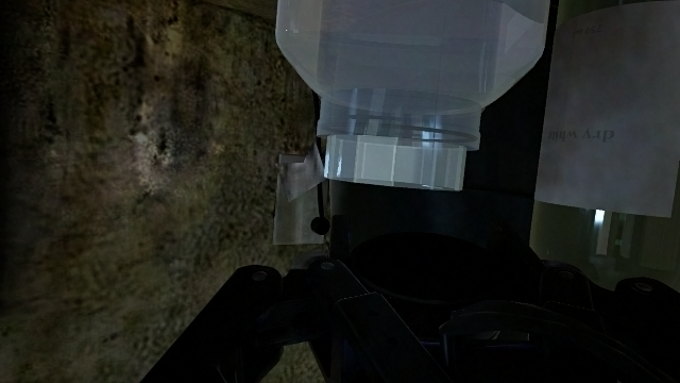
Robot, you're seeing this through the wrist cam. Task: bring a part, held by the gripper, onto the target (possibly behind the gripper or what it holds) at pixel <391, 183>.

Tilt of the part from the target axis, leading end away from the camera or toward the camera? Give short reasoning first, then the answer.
Leading end at (425, 261)
10 mm back along its center line: (423, 286)
If it were straight, that would be at (422, 289)
The difference has a component of 1.9 px away from the camera
At about 0.78 px/mm, that's 1.9 / 0.78 = 2.4 mm
Its rear end leans asin(2.4 / 10) = 14° that way, so its leading end points toward the camera
Final answer: toward
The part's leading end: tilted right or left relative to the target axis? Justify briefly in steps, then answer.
Leading end at (425, 261)
10 mm back along its center line: (423, 286)
If it were straight, that would be at (422, 289)
The difference has a component of 1.0 px right
At about 2.85 px/mm, that's 1.0 / 2.85 = 0.4 mm
Its rear end leans asin(0.4 / 10) = 2° that way, so its leading end points left
Final answer: left
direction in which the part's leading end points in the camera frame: [0.01, -0.95, -0.30]
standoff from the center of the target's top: 26.6 mm
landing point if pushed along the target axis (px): (433, 187)
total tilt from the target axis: 14°
